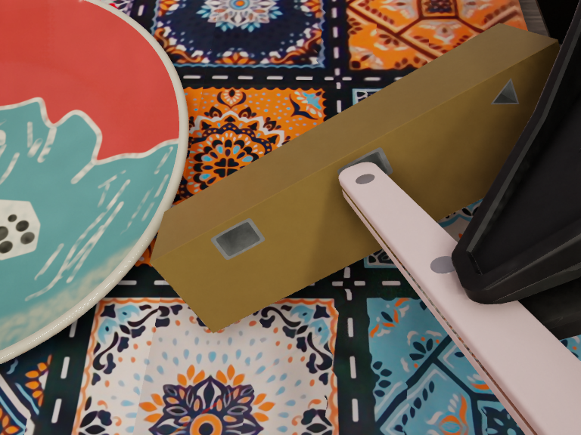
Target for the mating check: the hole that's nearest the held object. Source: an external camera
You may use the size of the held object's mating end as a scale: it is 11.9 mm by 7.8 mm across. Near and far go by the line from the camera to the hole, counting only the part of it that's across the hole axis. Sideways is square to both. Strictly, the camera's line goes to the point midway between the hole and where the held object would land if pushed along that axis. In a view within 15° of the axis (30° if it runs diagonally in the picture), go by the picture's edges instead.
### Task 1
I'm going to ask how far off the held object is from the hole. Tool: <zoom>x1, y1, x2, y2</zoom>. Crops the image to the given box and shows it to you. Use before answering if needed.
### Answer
<zoom>300, 150, 410, 260</zoom>
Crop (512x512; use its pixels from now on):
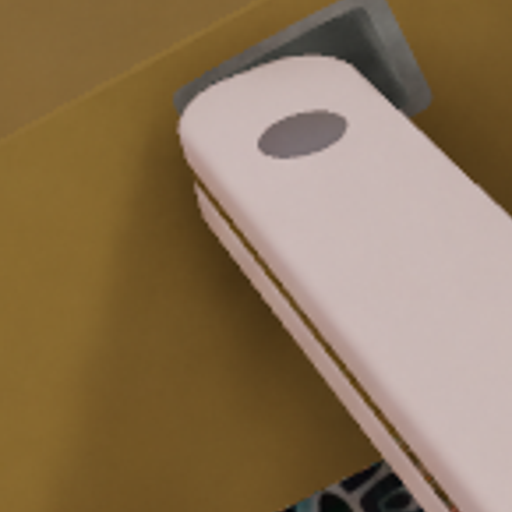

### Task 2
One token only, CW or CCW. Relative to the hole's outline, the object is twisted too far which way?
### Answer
CW

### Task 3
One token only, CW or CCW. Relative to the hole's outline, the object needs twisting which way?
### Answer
CCW

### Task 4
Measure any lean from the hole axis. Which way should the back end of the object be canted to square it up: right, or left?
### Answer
It should be canted left.

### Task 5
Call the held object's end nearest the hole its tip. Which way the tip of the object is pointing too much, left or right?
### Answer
It points too much to the left.

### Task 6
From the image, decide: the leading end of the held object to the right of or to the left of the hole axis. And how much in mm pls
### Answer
3.4 mm left

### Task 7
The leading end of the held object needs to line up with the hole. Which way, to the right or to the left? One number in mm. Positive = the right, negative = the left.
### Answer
3.4
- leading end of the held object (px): (255, 119)
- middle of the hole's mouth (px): (303, 98)
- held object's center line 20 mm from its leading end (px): (369, 248)
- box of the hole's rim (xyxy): [191, 1, 413, 191]
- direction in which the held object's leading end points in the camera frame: [-0.22, -0.45, 0.87]
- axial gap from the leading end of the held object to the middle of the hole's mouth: 1.8 mm
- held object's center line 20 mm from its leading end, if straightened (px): (326, 261)
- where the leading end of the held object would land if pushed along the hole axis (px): (249, 108)
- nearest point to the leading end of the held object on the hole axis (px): (309, 109)
